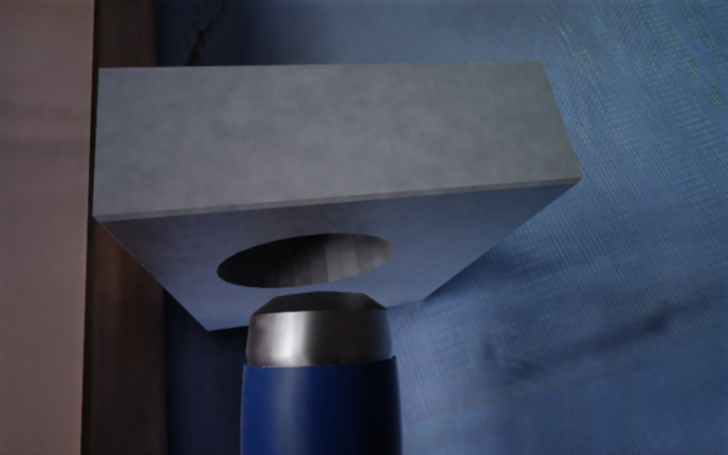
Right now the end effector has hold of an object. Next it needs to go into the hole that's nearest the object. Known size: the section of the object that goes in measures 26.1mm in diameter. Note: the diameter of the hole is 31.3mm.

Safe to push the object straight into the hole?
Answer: Not yet. Tilt the object's back end 6 degrees to the right and 8 degrees toward the viewer, pivoting on its leading end. Then push it straight in.
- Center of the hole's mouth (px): (308, 264)
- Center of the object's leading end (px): (320, 290)
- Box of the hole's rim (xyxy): [216, 233, 393, 287]
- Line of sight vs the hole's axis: 74 degrees
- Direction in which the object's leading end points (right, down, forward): [-0.04, -0.98, 0.21]
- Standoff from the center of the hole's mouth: 4.6 mm
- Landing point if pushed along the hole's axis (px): (316, 266)
